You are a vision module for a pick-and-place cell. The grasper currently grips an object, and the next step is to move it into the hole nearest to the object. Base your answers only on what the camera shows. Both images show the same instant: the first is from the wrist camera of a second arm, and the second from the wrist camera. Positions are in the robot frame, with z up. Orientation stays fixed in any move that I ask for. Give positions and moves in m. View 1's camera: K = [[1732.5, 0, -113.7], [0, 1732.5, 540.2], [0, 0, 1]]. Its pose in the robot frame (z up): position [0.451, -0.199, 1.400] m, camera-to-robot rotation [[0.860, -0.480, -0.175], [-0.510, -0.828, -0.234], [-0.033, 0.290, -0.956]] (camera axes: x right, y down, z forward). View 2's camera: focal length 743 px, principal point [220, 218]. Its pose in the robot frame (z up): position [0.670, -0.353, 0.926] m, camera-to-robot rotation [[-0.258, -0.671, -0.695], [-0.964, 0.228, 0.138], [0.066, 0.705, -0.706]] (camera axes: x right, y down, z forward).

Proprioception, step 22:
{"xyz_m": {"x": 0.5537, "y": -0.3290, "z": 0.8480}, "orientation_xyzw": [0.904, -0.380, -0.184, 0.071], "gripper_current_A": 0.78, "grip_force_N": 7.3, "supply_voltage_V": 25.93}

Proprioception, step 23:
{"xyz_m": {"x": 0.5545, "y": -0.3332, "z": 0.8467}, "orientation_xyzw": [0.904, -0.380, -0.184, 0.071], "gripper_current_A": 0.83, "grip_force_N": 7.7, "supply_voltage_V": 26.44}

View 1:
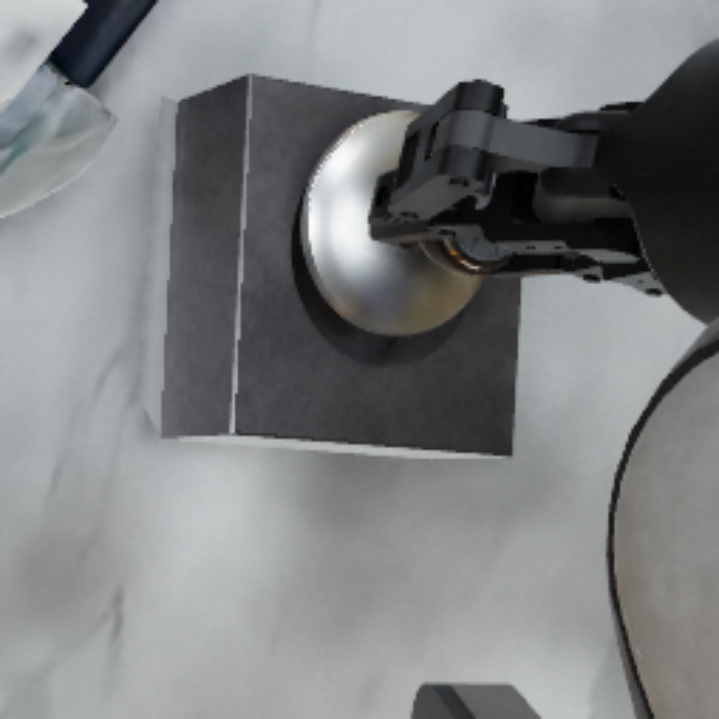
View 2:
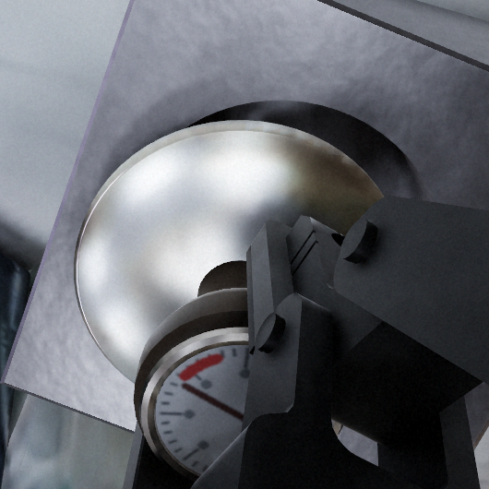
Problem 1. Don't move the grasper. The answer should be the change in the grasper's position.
{"x": 0.0000, "y": 0.0000, "z": 0.0000}
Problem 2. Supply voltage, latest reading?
26.44 V
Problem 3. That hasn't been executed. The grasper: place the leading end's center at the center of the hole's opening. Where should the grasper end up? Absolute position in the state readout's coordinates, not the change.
{"x": 0.5481, "y": -0.3414, "z": 0.8396}
